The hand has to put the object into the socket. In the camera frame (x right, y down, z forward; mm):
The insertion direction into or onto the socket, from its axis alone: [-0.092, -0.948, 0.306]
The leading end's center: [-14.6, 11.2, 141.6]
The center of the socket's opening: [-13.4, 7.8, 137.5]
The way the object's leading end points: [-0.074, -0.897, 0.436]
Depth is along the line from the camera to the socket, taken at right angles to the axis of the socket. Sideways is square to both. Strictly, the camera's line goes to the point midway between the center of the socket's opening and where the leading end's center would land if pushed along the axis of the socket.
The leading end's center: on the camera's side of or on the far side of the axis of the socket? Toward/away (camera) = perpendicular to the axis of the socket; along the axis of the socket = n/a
far side

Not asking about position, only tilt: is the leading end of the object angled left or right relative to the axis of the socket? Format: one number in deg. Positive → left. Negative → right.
-2

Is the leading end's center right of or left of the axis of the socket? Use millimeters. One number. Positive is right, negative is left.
-1

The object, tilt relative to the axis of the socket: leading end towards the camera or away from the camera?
away
